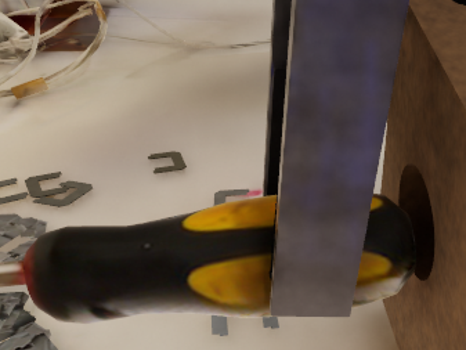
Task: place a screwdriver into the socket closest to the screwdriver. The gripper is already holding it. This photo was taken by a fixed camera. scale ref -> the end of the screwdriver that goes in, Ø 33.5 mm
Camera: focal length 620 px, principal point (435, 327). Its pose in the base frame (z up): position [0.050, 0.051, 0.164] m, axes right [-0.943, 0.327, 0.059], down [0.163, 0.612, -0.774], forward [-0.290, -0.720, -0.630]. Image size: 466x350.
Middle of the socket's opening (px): (415, 223)
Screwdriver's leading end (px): (411, 243)
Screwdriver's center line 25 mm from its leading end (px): (325, 251)
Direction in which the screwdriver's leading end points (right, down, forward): [0.97, -0.13, 0.22]
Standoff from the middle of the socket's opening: 0.24 cm
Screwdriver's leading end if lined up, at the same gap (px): (407, 224)
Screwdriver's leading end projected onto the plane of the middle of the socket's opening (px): (419, 242)
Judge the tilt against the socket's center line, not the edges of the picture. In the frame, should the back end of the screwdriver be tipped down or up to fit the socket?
down
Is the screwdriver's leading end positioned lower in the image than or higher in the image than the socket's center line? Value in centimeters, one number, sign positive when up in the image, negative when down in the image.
-0.57
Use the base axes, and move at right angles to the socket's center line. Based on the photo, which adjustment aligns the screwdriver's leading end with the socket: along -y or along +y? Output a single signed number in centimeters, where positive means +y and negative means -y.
-0.48
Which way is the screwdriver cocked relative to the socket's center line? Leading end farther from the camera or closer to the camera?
Closer
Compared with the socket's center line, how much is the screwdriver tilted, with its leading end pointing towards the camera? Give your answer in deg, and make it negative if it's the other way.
+5
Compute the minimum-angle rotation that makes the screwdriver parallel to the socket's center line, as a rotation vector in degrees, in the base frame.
[0, -1, 5]
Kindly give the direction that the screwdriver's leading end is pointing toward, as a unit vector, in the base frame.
[-1.00, 0.08, 0.02]
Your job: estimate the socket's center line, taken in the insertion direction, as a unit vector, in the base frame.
[-1.00, 0.00, 0.00]
